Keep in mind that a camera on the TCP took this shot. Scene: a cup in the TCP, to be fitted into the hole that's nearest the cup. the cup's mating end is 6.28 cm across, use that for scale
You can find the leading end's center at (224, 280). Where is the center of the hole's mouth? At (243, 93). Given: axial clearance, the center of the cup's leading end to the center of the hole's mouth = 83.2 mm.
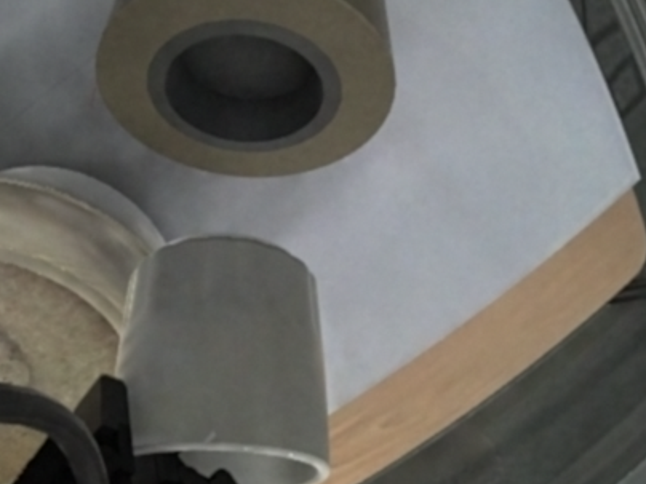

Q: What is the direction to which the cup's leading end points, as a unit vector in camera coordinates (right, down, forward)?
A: [0.02, -0.75, 0.66]

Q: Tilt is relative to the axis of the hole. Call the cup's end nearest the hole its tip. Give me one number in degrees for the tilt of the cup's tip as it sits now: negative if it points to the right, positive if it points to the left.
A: +3°

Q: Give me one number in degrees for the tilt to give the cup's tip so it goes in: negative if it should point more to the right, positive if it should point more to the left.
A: -3°

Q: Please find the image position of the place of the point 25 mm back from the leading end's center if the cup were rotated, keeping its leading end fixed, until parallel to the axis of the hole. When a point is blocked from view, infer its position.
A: (217, 351)

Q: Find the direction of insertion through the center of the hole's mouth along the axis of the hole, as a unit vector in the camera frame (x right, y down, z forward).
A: [0.08, -0.84, 0.54]

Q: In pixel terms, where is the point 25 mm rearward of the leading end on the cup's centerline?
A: (221, 347)

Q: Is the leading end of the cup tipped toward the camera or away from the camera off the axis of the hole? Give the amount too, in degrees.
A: 9 degrees away

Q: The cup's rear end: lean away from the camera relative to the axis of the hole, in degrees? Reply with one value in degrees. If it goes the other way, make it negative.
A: -9

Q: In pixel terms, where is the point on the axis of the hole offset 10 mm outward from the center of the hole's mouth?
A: (241, 112)

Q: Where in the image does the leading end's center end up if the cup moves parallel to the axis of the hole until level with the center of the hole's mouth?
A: (243, 94)

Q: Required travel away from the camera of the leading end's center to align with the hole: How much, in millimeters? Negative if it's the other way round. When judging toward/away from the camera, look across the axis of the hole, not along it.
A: -0.5

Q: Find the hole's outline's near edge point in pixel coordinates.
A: (249, 34)

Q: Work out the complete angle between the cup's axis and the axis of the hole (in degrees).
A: 9
